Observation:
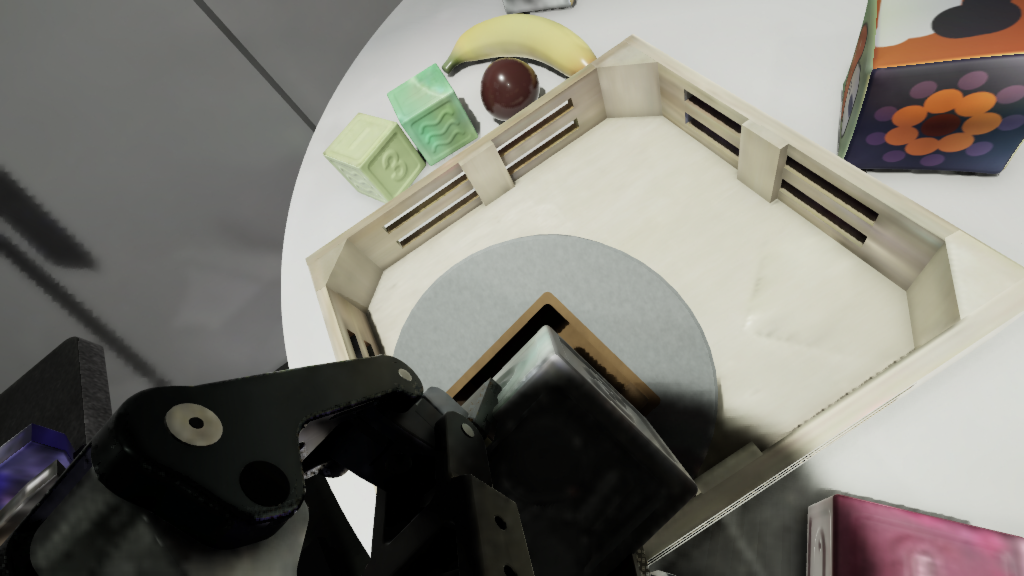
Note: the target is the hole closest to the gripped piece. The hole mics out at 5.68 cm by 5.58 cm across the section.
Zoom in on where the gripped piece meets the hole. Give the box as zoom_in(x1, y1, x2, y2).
zoom_in(350, 200, 690, 540)
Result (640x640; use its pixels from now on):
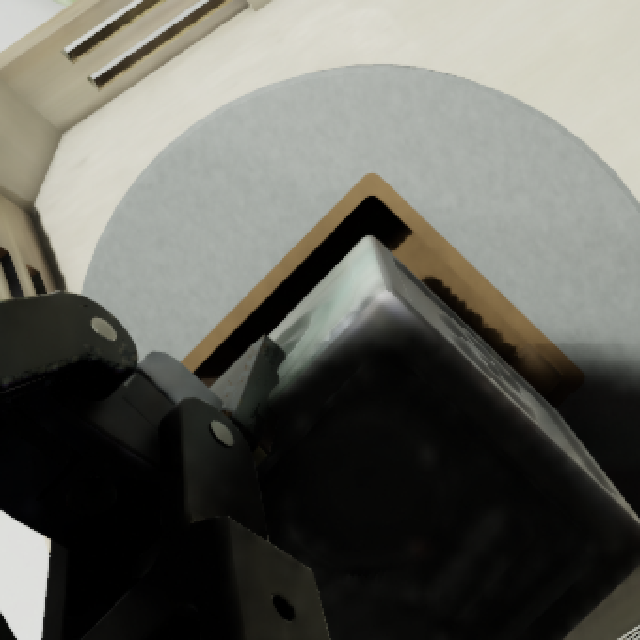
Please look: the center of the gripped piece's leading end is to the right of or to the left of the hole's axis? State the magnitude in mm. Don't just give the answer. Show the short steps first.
Leading end at [370, 418], hole at [372, 377]
Gap along the axis ≈ 10.2 mm
Pushed straight in, it lands at [371, 398]
Its miss has a component of 0.2 px to the left
Scale that way ≈ 4.73 px/mm
Offset = 0.2 / 4.73 = 0.0 mm
=> 0.0 mm
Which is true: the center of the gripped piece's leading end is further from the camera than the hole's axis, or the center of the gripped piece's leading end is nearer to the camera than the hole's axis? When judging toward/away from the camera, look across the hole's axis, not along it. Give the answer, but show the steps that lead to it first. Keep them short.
Leading end at [370, 418], hole at [372, 377]
Gap along the axis ≈ 10.2 mm
Pushed straight in, it lands at [371, 398]
Its miss has a component of 21.6 px further from the camera
Scale that way ≈ 4.51 px/mm
Offset = 21.6 / 4.51 = 4.8 mm
=> further
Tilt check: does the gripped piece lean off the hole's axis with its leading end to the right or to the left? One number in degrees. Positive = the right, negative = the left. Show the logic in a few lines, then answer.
Leading end at [370, 418]
50 mm back along its center line: [387, 540]
If it were straight, that would be at [363, 561]
The difference has a component of 22.3 px to the right
At about 6.98 px/mm, that's 22.3 / 6.98 = 3.2 mm
Its back end leans asin(3.2 / 50) = 4° that way, so its leading end points to the left
=> -4
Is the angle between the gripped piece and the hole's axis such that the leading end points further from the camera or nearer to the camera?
further
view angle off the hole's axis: 21 deg
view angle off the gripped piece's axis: 20 deg
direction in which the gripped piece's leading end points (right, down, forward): [0.03, -0.06, 1.00]
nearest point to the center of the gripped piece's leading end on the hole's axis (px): [371, 395]
